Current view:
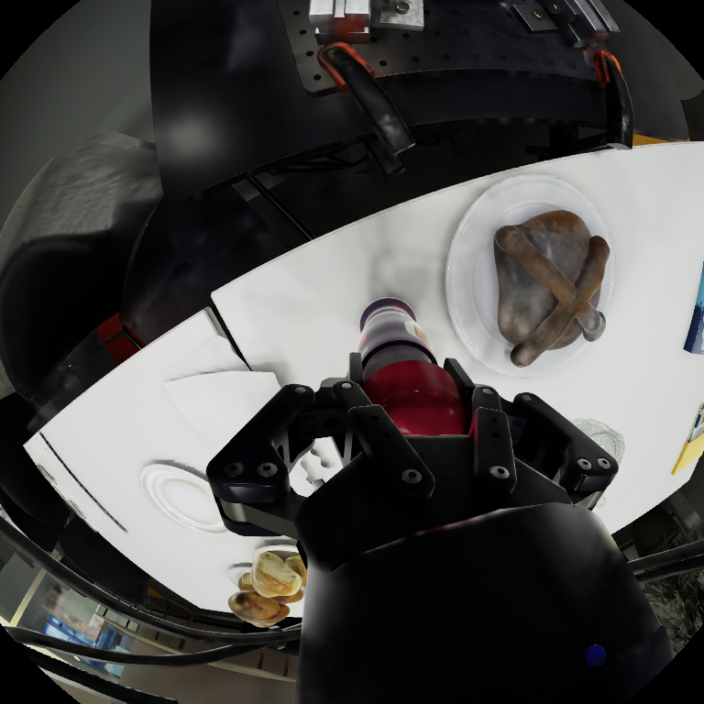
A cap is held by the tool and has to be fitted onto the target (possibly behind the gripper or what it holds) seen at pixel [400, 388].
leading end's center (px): (407,401)
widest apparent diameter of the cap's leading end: 100 px
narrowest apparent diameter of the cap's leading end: 75 px
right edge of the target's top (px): (438,380)
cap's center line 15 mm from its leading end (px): (411,422)
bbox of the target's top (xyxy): [362, 354, 438, 419]
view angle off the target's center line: 31 deg
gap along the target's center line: 0.014 m
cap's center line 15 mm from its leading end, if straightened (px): (411,419)
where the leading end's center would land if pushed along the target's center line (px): (404,387)
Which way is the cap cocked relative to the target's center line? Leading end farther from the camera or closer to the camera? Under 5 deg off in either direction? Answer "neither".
closer
